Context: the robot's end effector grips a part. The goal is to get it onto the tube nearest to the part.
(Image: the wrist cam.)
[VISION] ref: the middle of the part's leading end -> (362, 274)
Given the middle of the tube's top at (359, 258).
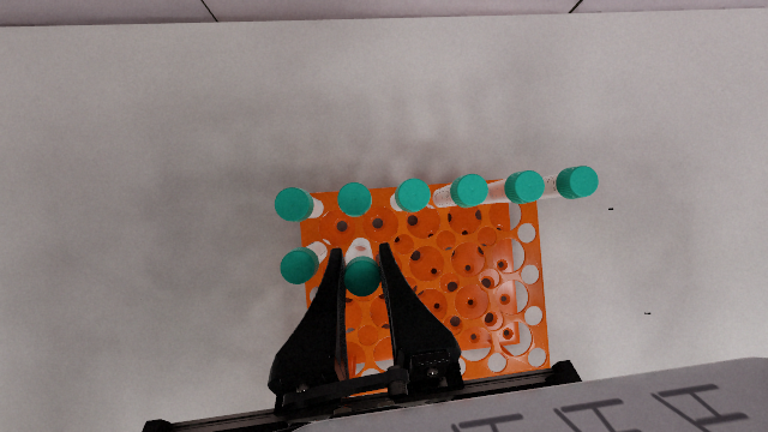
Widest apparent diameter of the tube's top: 28 px
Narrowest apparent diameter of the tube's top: 27 px
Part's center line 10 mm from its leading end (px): (362, 278)
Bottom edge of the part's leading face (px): (362, 292)
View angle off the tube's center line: 9 degrees
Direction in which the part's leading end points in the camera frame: [-0.07, 0.00, 1.00]
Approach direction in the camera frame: [-0.07, 0.01, 1.00]
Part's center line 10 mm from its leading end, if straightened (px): (362, 278)
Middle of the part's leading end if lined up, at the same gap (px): (358, 258)
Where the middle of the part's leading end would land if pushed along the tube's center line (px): (362, 273)

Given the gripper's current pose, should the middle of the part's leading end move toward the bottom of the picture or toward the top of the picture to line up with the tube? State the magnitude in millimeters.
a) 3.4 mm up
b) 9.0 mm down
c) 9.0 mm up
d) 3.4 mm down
c

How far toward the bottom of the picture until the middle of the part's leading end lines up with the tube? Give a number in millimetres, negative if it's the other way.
-9.0
